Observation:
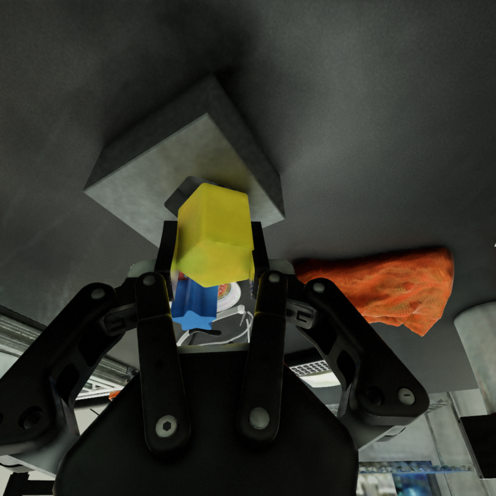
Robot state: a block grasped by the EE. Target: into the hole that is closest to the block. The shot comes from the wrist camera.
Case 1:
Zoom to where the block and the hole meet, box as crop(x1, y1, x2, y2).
crop(130, 150, 290, 310)
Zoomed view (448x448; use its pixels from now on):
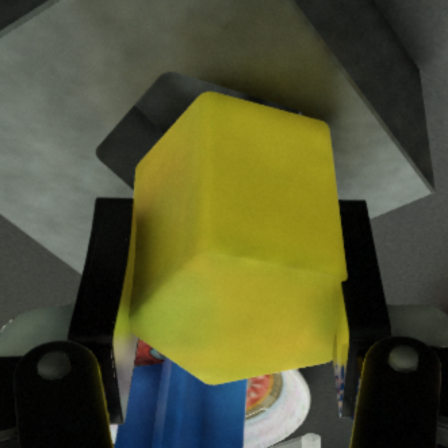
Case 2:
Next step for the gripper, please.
Tilt the block's back end 3° left, pivoting on its leading end. Shift the block 6.8 mm left. Then guide it straight in.
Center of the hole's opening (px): x=207, y=158
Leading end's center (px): x=240, y=168
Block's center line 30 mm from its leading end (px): x=242, y=282
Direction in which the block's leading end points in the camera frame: [-0.08, -0.77, 0.63]
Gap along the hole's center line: 2.2 mm
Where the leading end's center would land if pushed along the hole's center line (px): x=240, y=160
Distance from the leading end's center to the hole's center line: 6.8 mm
